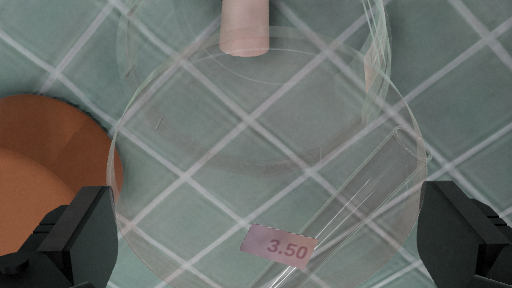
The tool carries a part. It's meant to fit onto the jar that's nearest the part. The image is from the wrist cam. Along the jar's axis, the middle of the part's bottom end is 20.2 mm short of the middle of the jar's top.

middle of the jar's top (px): [249, 72]
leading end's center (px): [266, 173]
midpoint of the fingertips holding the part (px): [267, 210]
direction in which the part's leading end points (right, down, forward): [-0.02, -0.47, 0.88]
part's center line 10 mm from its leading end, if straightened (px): [262, 196]
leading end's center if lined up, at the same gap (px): [239, 107]
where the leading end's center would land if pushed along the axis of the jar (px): [273, 134]
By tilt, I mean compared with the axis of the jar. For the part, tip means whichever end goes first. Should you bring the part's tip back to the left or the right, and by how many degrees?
The right, 7°
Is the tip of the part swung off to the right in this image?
No.
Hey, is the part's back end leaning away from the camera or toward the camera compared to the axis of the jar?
toward
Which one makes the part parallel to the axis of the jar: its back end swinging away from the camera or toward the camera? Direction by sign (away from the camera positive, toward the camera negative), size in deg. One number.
7
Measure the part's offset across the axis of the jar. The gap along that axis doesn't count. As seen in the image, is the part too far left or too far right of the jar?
Too far right
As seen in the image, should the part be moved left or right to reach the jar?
Left
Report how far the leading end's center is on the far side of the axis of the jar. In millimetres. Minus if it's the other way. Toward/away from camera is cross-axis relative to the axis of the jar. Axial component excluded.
18.6
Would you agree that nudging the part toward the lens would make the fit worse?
No
